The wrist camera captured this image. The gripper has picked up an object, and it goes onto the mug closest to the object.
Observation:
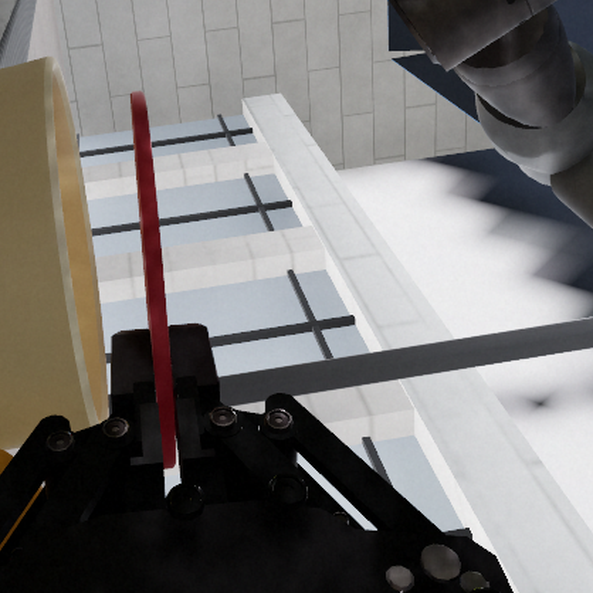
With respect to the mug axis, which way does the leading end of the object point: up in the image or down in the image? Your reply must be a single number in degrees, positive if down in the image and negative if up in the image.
-3.5
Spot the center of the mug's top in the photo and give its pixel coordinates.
[83, 243]
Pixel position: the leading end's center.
[144, 273]
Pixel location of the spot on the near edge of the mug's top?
[66, 239]
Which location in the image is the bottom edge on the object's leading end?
[160, 463]
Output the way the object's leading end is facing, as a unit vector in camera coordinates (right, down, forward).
[-0.99, 0.08, -0.06]
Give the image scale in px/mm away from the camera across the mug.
0.3
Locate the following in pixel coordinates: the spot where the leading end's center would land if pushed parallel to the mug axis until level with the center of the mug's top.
[88, 282]
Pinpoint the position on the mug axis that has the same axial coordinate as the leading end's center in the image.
[139, 234]
